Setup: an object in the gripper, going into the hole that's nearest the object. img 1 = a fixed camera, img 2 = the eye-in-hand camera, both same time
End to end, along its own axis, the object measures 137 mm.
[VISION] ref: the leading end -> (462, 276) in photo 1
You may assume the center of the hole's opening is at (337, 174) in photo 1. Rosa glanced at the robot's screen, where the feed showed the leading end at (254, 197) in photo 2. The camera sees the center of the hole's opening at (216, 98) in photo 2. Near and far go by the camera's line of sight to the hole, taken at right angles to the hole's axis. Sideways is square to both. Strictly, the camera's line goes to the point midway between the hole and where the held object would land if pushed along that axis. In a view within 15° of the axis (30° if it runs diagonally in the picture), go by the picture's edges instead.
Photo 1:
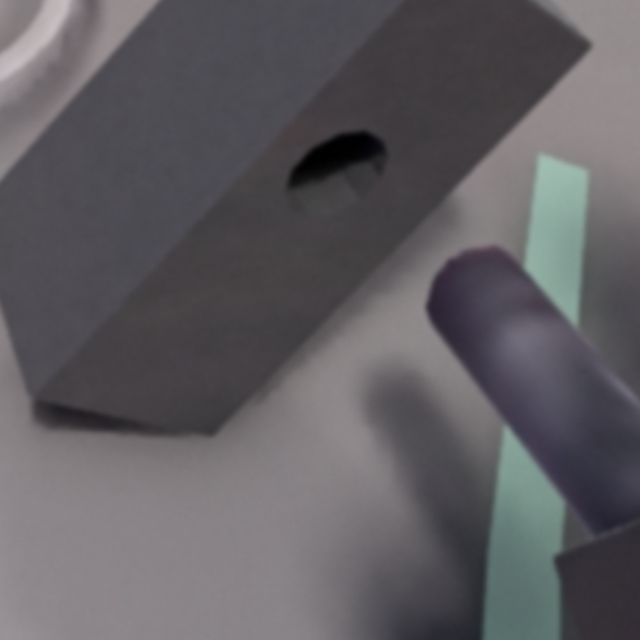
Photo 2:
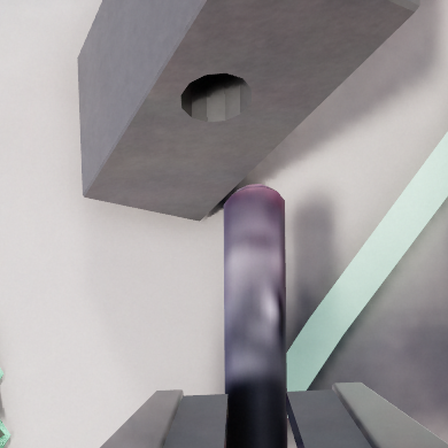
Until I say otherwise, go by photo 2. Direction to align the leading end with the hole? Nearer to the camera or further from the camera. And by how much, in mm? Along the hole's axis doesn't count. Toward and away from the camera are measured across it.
0.5 mm further

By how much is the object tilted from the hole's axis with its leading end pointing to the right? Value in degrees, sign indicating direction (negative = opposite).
1

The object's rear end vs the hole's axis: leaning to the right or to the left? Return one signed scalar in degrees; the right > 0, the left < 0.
-1

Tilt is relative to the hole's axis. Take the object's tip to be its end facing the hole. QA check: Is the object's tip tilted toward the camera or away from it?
The tip is tilted 7° away from the camera.

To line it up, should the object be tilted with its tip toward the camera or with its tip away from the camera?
Tilt it 7° with its tip toward the camera.
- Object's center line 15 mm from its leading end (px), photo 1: (543, 378)
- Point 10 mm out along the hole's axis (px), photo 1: (376, 237)
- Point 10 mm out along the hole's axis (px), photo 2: (217, 157)
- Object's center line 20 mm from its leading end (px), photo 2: (254, 307)
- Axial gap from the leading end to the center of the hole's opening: 17.6 mm
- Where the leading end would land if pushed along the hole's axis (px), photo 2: (252, 93)
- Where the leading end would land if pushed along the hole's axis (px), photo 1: (386, 164)
